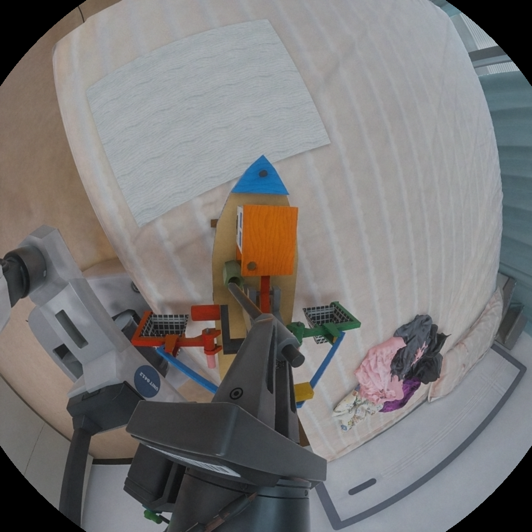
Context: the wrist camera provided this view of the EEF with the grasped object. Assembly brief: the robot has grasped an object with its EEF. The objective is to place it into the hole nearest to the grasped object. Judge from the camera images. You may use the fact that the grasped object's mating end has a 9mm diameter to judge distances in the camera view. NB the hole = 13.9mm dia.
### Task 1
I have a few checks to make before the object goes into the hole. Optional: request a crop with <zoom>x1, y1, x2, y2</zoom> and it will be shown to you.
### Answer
<zoom>170, 240, 270, 340</zoom>
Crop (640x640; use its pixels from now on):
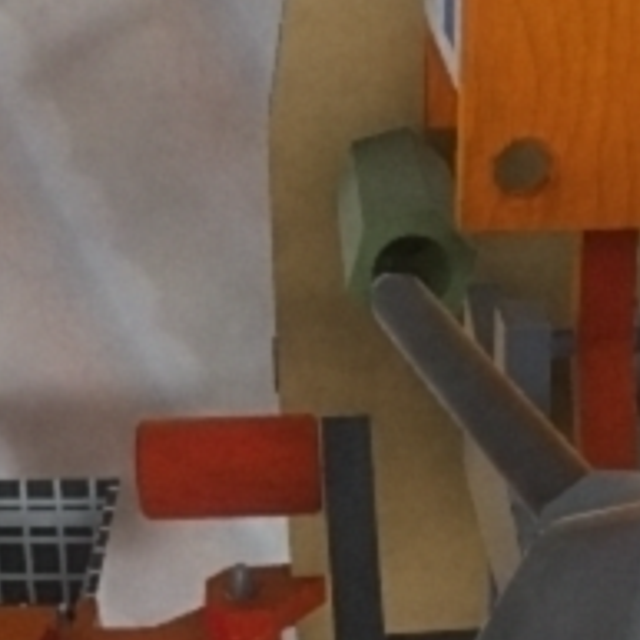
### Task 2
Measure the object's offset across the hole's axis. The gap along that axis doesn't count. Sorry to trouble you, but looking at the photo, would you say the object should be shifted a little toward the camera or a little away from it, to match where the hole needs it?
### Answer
away
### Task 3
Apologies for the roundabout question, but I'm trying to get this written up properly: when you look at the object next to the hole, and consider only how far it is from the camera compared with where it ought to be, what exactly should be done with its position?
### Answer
Move it farther from the camera
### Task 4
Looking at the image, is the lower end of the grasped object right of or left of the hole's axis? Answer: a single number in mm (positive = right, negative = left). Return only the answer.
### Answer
-4.7
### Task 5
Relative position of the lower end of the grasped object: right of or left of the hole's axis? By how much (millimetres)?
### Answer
Left, 4.7 mm
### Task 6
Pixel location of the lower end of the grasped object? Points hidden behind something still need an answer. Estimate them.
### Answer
(386, 285)
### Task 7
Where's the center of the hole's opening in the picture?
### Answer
(412, 272)
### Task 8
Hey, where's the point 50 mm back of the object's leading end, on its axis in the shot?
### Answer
(499, 420)
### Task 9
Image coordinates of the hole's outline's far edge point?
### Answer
(419, 309)
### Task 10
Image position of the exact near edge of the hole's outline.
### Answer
(405, 235)
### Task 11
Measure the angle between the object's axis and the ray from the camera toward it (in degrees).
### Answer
27°
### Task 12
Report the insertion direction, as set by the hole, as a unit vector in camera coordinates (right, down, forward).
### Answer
[-0.22, -0.32, 0.92]
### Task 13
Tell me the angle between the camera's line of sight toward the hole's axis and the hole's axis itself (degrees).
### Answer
23°
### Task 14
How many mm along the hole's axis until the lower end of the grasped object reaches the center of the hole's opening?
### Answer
14.9 mm
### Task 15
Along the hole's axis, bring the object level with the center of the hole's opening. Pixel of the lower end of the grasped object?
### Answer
(380, 250)
